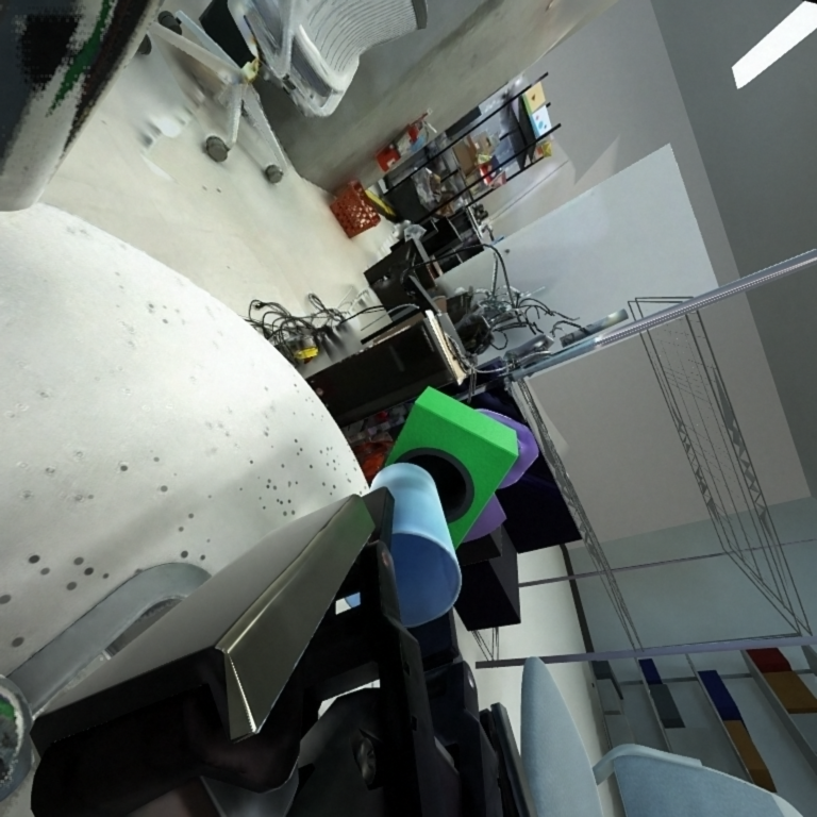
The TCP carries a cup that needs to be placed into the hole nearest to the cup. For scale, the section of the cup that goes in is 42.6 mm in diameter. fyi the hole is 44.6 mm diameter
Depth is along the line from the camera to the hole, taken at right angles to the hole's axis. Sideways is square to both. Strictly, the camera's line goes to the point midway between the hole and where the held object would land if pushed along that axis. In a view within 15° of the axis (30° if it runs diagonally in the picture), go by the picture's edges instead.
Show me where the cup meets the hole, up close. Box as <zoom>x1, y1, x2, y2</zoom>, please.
<zoom>280, 370, 520, 610</zoom>
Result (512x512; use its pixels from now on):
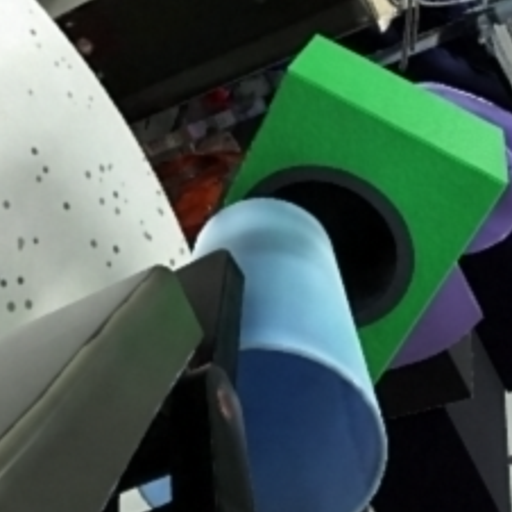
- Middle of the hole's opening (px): [320, 250]
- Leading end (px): [263, 259]
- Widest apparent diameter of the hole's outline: 155 px
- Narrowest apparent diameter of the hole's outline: 131 px
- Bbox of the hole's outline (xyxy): [247, 180, 397, 316]
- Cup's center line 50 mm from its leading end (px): [258, 391]
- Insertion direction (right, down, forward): [0.26, -0.30, 0.92]
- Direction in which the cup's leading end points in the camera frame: [0.01, -0.30, 0.95]
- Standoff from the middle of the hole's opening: 15.0 mm
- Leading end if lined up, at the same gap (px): [309, 279]
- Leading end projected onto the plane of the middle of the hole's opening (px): [277, 232]

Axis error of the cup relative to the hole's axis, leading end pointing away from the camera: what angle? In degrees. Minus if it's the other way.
5

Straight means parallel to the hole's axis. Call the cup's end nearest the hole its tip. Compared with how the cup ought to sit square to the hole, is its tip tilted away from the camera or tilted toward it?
Away from the camera

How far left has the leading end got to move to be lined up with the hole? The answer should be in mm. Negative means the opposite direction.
-13.4

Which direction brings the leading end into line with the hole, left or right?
Right
